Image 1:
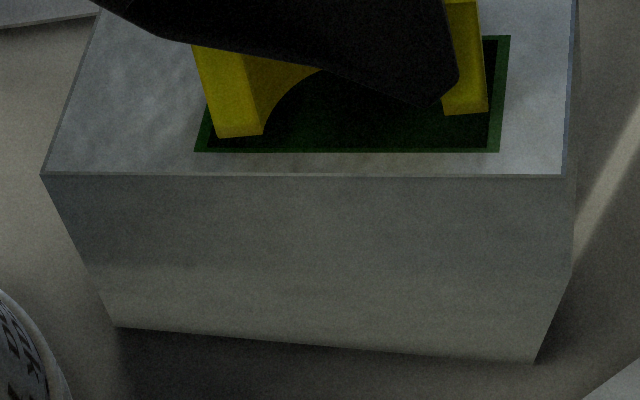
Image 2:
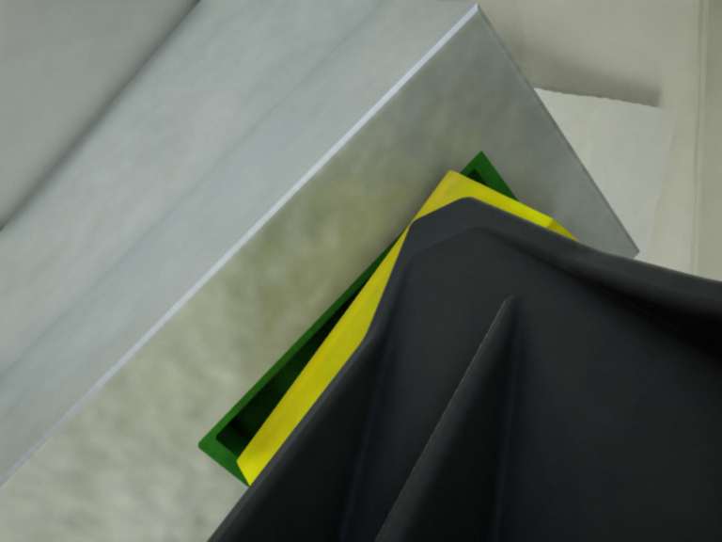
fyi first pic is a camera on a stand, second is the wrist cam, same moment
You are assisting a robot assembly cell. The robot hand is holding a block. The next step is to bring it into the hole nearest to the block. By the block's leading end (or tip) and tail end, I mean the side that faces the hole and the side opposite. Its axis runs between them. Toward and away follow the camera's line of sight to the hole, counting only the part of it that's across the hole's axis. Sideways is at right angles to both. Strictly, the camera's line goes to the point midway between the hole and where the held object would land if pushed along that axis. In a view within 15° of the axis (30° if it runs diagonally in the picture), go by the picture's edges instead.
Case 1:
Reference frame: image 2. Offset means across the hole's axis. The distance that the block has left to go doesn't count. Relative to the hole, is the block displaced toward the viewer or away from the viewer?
Toward the viewer

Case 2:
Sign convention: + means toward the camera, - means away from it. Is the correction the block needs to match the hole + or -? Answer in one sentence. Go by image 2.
The correction is -.

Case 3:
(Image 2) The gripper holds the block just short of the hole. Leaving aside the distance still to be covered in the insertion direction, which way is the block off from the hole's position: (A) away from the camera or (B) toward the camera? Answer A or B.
B

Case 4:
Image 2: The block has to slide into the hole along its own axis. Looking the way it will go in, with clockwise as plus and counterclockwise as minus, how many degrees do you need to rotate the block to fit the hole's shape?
+9°

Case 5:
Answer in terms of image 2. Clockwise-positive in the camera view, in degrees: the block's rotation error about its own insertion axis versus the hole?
-9°
